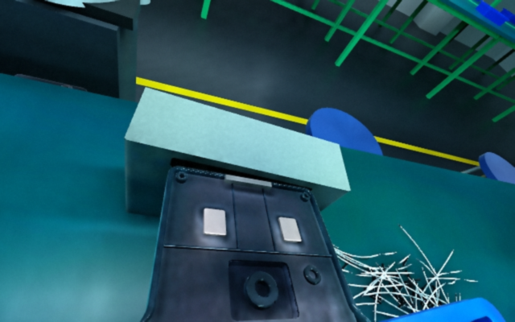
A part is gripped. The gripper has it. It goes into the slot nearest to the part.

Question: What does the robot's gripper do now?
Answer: Tilt the part's tail end 7 deg left and 10 deg farther from the camera, pivoting on its leading end. Move the part 1.7 mm farther from the camera. Then guide it straight in.
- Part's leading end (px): [243, 186]
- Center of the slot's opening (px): [243, 182]
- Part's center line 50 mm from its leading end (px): [255, 274]
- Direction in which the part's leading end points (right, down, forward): [-0.14, -0.68, 0.72]
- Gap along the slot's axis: 4.3 mm
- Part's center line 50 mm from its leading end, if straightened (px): [239, 281]
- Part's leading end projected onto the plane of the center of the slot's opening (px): [243, 180]
